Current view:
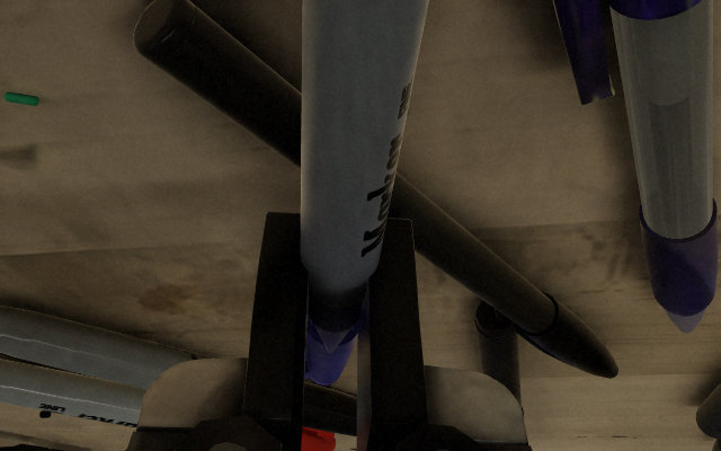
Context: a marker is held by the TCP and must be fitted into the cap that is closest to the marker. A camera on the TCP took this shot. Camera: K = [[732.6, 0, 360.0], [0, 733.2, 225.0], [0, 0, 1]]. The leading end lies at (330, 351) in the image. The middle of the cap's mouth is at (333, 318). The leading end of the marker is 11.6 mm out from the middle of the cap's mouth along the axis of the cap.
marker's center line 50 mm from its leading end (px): (344, 210)
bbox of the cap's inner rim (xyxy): [310, 296, 355, 340]
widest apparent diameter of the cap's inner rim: 46 px
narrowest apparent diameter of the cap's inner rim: 44 px
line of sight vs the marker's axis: 21°
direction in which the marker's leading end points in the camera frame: [-0.07, 0.50, 0.86]
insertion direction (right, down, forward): [-0.08, 0.39, 0.92]
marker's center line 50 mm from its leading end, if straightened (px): (347, 255)
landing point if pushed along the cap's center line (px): (327, 364)
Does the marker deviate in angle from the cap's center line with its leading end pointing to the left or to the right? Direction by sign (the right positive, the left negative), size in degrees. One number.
0
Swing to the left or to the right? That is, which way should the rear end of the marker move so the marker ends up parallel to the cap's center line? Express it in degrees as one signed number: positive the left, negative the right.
0
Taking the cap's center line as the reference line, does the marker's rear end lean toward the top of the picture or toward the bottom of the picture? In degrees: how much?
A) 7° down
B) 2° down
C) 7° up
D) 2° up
C
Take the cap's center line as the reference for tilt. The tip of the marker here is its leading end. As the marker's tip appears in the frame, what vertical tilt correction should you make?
Tip tilted up
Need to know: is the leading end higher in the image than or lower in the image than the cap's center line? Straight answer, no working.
lower
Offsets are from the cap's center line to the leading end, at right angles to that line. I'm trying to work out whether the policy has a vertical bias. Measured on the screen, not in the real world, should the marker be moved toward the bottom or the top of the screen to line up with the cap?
Top
